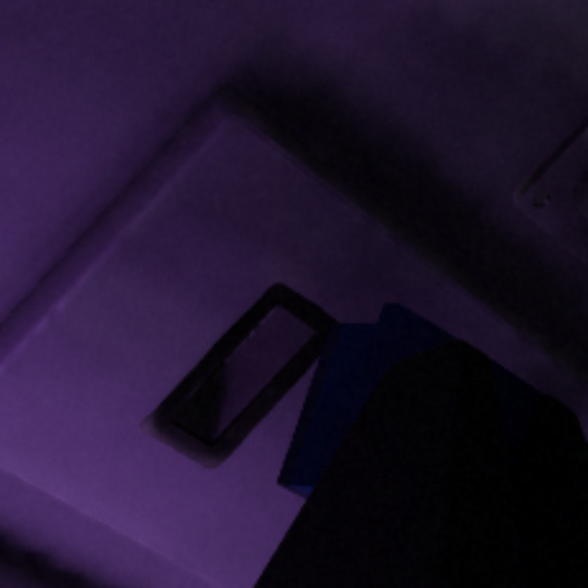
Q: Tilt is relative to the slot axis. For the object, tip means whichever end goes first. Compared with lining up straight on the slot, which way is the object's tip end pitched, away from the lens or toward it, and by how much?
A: Away from the lens, 20°
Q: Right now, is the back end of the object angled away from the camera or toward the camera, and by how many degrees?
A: Toward the camera, 20 degrees
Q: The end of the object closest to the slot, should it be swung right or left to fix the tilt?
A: It should be swung right.
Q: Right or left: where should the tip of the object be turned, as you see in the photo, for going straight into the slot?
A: right
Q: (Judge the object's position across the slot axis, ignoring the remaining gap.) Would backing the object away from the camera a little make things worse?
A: No
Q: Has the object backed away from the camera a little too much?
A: No
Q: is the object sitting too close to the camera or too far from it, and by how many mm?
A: too close to the camera, 2.9 mm
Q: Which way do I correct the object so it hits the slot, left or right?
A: left
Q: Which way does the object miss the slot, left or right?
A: right
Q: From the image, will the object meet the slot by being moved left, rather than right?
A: Yes
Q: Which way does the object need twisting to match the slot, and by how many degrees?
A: Clockwise, 3°
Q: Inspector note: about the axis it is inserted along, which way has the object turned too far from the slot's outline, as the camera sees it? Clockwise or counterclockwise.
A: counterclockwise
